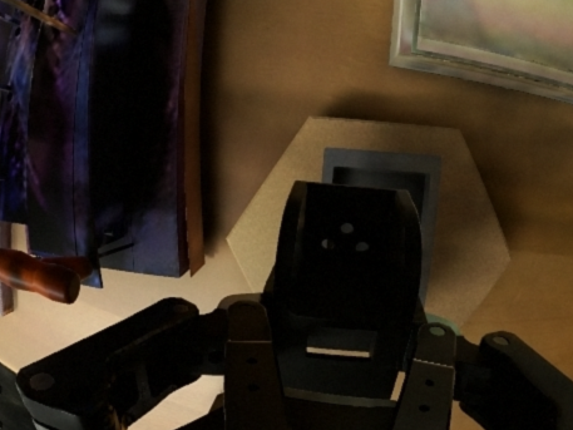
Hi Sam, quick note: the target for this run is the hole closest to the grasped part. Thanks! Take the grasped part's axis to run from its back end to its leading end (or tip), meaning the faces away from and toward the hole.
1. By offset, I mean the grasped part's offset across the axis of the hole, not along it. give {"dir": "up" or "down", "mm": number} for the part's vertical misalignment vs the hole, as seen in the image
{"dir": "down", "mm": 2.3}

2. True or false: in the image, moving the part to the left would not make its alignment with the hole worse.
False

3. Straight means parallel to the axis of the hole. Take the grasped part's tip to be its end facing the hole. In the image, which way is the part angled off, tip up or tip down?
Tip up

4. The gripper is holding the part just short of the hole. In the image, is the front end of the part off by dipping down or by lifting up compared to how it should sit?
up
